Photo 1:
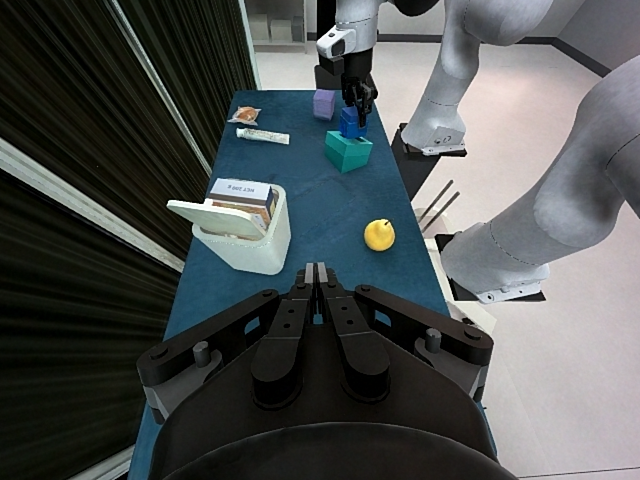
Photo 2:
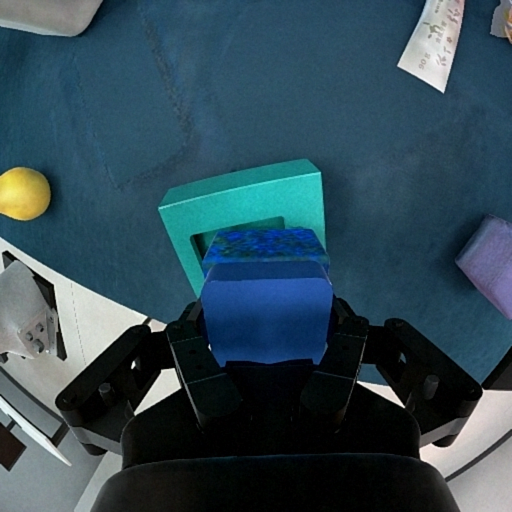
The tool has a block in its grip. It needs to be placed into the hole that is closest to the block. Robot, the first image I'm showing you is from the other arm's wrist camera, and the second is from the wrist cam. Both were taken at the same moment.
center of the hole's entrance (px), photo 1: (352, 138)
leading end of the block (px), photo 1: (352, 132)
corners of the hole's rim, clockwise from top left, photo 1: (338, 134), (354, 134), (367, 142), (351, 142)
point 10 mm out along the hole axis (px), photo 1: (353, 134)
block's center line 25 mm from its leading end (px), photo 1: (353, 124)
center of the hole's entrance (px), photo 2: (245, 264)
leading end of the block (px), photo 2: (265, 274)
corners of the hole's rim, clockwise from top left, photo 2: (188, 235), (284, 215), (294, 287), (215, 302)
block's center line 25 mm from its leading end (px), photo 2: (266, 293)
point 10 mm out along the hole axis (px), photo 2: (246, 272)
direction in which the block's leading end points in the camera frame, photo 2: [0.02, -0.41, 0.91]
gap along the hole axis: 0.011 m
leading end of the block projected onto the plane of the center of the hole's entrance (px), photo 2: (264, 264)
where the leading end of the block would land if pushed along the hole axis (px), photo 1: (351, 136)
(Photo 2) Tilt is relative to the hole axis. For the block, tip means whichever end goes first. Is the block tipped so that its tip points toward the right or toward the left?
Its tip points toward the right.
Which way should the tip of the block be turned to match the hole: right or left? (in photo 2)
Left
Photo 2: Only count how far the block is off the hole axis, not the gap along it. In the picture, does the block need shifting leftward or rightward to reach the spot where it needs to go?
It needs shifting leftward.
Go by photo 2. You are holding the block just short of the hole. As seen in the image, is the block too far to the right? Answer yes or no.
Yes
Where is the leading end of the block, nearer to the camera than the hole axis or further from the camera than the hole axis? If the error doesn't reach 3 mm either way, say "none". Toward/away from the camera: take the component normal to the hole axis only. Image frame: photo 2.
none
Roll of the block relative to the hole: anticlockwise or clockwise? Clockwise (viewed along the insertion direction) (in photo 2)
clockwise
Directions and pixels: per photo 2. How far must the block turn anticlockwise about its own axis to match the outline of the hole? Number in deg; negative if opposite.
9
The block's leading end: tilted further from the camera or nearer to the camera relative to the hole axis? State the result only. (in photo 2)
further
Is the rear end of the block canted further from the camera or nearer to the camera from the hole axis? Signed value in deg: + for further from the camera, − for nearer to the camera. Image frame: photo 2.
-12
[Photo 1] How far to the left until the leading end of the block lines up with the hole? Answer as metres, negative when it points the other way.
-0.006
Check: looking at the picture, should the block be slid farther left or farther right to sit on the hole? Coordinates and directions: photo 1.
Farther right
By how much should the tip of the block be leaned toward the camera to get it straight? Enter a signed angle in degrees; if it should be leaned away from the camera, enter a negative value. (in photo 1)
11°
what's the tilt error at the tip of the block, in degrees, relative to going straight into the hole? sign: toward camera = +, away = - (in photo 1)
-11°
